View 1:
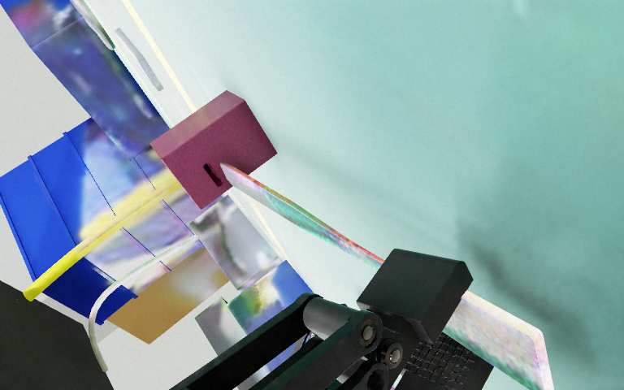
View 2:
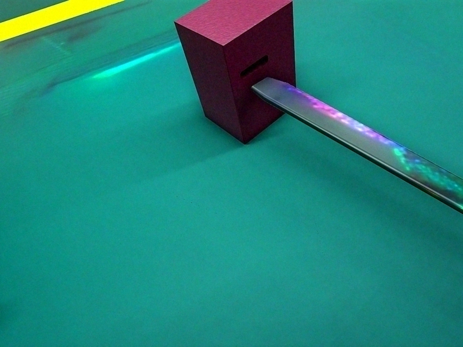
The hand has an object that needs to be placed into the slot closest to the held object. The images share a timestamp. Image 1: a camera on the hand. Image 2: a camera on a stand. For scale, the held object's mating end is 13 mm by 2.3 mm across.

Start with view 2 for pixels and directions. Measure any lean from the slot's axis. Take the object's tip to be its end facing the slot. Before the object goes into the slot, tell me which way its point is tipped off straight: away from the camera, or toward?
Toward
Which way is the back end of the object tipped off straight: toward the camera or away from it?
The back end is tipped away from the camera.
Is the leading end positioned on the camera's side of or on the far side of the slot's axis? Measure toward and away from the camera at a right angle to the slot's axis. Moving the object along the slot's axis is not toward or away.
far side
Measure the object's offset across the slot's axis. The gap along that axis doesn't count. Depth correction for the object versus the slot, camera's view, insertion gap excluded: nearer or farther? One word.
nearer
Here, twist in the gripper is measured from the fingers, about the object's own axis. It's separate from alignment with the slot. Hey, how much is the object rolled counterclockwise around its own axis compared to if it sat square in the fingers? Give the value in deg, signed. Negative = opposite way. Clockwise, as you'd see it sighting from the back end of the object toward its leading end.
-11
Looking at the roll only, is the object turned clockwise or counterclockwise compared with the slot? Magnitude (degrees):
clockwise, 10 degrees
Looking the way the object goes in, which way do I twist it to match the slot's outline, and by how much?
Counterclockwise, 10°
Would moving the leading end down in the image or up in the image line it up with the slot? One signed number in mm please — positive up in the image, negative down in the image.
4
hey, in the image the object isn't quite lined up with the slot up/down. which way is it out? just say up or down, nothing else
down
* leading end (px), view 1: [224, 171]
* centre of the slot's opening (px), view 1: [213, 174]
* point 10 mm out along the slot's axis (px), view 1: [219, 181]
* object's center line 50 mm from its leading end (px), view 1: [266, 196]
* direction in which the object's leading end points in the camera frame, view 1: [-0.48, -0.24, 0.84]
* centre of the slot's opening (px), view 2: [254, 67]
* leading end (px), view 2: [259, 83]
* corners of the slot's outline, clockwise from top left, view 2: [239, 73], [267, 53], [268, 61], [241, 81]
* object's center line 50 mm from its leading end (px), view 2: [378, 149]
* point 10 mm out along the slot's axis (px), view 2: [273, 77]
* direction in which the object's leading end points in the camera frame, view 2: [-0.70, -0.54, 0.48]
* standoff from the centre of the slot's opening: 3 mm
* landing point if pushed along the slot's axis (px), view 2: [254, 80]
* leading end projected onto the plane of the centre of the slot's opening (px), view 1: [223, 169]
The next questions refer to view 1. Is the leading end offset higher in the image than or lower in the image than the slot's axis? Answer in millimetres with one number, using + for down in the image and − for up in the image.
-2
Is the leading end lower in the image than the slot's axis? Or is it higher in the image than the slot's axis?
higher
